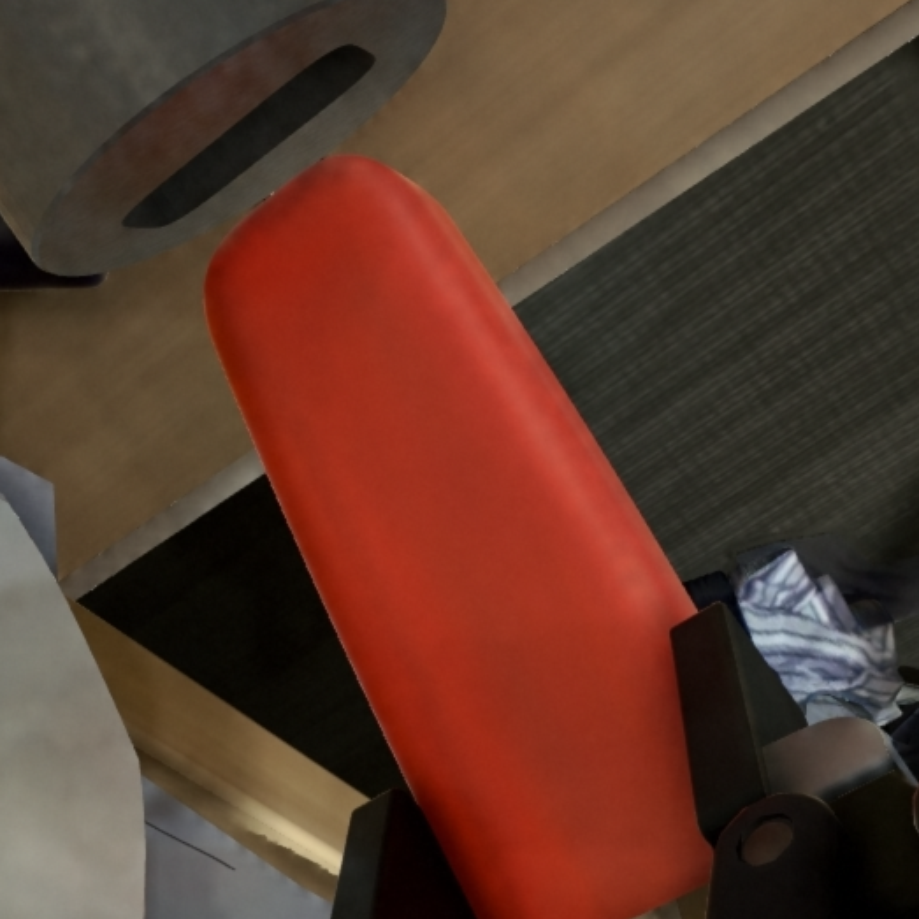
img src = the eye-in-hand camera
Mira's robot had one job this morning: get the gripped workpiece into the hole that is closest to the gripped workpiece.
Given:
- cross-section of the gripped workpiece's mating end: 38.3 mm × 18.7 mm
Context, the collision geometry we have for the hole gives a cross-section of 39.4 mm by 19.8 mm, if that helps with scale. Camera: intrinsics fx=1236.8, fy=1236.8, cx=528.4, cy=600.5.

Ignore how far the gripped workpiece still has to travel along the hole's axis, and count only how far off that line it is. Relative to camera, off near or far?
Far
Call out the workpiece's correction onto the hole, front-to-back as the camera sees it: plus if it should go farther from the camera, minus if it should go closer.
-6.1 mm
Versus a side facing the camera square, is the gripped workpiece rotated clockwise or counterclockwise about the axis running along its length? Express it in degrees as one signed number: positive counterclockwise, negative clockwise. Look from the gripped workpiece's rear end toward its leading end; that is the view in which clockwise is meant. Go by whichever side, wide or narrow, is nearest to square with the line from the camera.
21
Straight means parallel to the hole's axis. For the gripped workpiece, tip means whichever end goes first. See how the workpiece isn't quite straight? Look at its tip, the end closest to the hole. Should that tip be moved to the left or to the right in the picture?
Left
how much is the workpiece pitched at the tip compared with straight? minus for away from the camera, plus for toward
-17°
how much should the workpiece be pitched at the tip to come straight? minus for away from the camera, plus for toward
+17°
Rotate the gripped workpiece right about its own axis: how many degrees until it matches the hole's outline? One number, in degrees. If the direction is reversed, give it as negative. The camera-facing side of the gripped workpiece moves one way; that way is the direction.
2
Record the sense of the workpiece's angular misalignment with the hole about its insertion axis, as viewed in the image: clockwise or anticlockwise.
anticlockwise
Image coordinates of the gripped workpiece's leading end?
x=288, y=201
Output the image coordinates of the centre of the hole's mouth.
x=249, y=142
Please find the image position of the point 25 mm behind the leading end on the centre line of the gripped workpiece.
x=369, y=353
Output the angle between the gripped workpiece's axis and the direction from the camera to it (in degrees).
61
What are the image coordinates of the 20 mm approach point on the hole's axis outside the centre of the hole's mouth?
x=334, y=272
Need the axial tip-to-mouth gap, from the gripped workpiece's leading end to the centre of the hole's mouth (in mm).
7.7
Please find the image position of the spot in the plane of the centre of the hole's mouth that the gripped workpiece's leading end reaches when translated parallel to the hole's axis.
x=256, y=152
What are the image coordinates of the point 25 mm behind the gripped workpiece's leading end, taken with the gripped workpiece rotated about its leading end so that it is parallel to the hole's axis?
x=389, y=355
